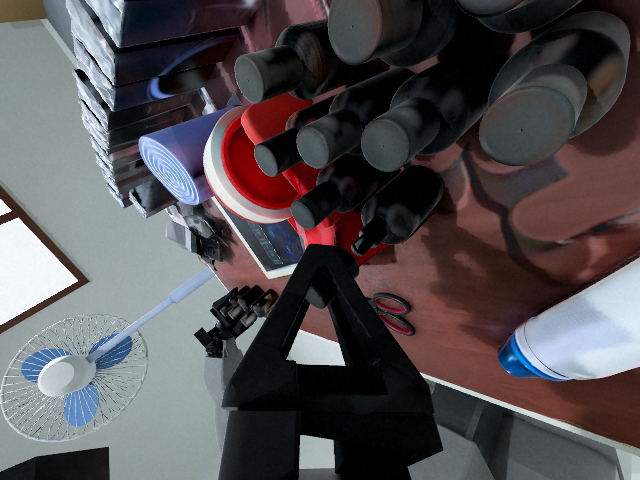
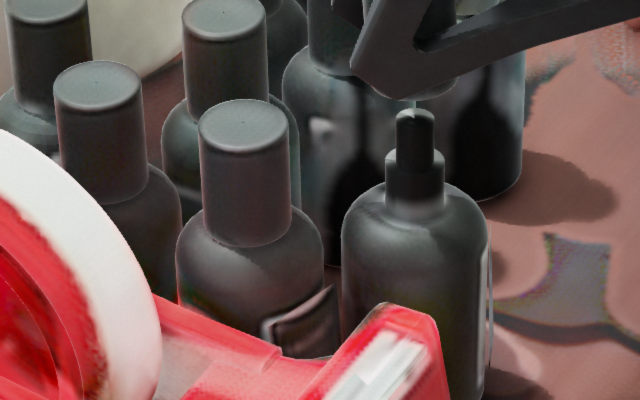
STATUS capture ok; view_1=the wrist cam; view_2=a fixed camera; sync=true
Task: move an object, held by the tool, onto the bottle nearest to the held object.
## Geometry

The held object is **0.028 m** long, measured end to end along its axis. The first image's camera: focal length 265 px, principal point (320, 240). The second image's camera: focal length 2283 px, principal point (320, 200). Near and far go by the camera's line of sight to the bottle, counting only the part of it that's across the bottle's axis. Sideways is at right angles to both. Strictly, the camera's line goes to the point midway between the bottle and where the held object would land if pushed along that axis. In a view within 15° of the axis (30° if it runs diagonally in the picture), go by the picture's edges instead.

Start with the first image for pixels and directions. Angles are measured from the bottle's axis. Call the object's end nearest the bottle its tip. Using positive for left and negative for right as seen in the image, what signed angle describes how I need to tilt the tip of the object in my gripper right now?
3°
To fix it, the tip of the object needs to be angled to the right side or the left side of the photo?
It needs to be angled to the left side.
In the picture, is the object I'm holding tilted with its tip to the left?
No
